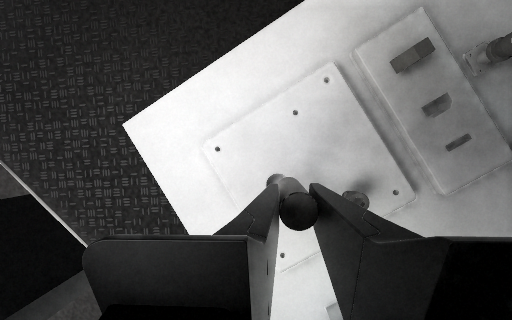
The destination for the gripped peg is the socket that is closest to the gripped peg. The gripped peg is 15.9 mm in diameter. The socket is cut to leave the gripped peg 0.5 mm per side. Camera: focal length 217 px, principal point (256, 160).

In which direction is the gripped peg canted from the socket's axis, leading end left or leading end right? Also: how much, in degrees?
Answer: left, 1.0°
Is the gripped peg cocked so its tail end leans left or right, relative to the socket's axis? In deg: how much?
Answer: right, 1.0°
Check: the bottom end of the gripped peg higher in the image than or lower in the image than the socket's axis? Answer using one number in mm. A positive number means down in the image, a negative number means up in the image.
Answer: -0.7
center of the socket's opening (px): (278, 185)
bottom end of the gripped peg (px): (288, 189)
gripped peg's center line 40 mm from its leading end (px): (296, 205)
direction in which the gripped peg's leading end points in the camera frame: [0.07, -0.05, 1.00]
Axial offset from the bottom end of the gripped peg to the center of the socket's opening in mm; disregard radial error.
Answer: Can't tell exactly when looking along the axis: probably 15 to 32 mm. A side view would settle it.
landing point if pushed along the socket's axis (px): (287, 184)
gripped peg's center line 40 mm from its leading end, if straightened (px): (294, 205)
